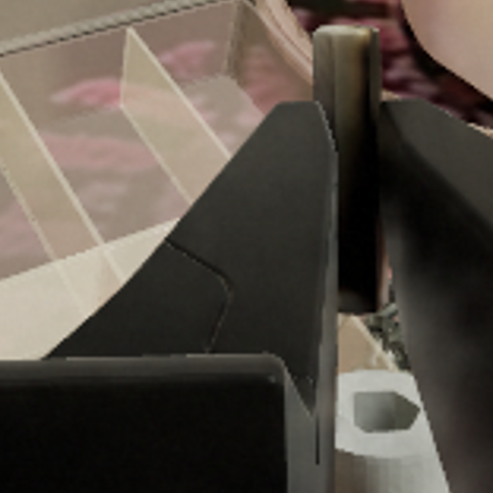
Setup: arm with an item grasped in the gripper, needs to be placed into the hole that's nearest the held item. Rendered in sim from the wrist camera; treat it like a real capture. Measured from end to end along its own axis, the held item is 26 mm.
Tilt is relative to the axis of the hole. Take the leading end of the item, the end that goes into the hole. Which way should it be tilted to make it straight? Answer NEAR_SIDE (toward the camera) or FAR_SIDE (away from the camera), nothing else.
FAR_SIDE
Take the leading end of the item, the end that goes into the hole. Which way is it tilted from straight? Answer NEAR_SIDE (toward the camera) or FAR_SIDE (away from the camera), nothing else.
NEAR_SIDE
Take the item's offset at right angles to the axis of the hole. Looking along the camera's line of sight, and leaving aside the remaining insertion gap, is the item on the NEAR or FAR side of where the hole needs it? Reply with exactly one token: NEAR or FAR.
NEAR
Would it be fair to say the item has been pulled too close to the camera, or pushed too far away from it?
pulled
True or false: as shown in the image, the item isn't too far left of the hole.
False
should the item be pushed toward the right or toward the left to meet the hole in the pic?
toward the right
